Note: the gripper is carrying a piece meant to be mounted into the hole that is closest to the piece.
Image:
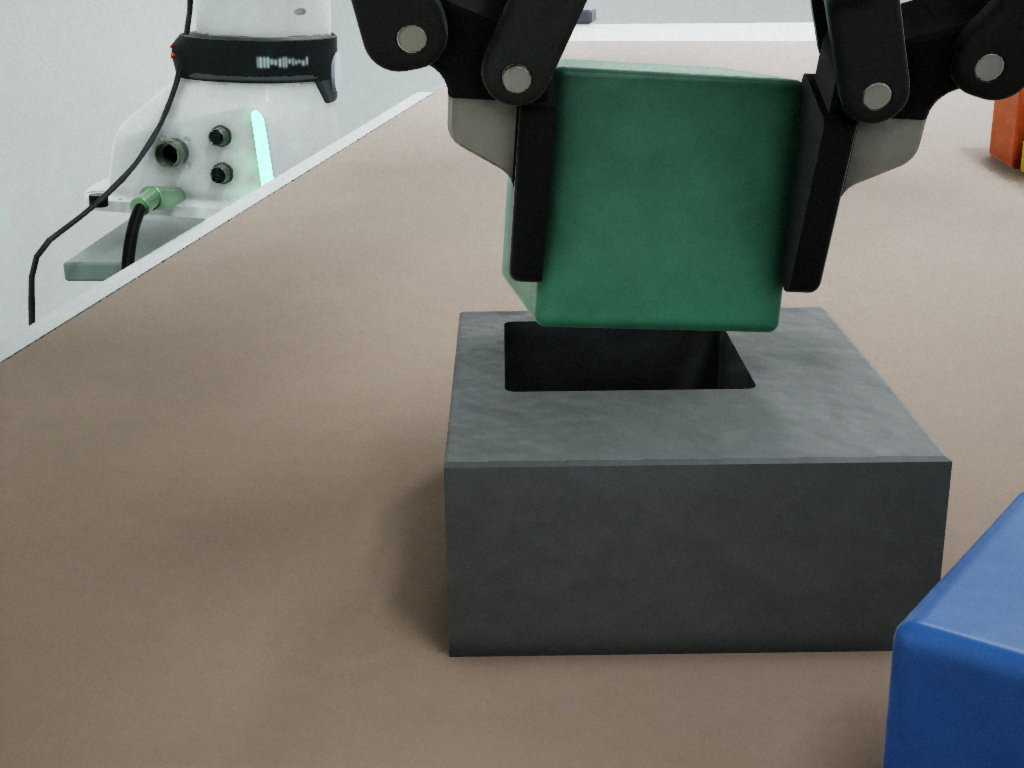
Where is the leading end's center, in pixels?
(630, 304)
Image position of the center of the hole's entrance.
(620, 352)
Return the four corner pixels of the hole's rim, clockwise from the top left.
(504, 321), (719, 318), (757, 388), (504, 391)
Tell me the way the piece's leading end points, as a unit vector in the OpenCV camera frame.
[-0.06, 0.96, 0.26]
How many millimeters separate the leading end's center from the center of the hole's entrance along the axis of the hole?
10.5 mm
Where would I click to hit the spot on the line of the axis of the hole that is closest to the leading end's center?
(621, 305)
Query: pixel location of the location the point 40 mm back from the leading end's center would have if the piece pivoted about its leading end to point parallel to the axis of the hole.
(634, 116)
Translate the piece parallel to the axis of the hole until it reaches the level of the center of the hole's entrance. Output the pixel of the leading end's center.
(629, 351)
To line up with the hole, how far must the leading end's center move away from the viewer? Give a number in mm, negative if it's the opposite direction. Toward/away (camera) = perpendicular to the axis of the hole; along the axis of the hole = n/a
-0.6
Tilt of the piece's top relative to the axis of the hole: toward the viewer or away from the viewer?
away
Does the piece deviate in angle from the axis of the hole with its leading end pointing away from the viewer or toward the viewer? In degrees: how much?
toward, 4°
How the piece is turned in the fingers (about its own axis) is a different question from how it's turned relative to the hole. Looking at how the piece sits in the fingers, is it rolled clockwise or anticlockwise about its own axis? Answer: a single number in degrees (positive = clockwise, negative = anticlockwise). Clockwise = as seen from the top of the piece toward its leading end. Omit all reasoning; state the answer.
-7
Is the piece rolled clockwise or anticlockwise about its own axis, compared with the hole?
anticlockwise
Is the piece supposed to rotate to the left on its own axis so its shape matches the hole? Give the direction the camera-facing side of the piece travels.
yes
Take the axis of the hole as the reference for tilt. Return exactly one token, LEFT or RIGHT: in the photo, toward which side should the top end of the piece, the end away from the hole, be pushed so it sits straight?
LEFT
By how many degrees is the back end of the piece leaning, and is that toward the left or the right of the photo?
4°, toward the right.
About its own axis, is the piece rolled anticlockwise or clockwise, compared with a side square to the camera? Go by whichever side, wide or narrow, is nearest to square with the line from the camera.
anticlockwise
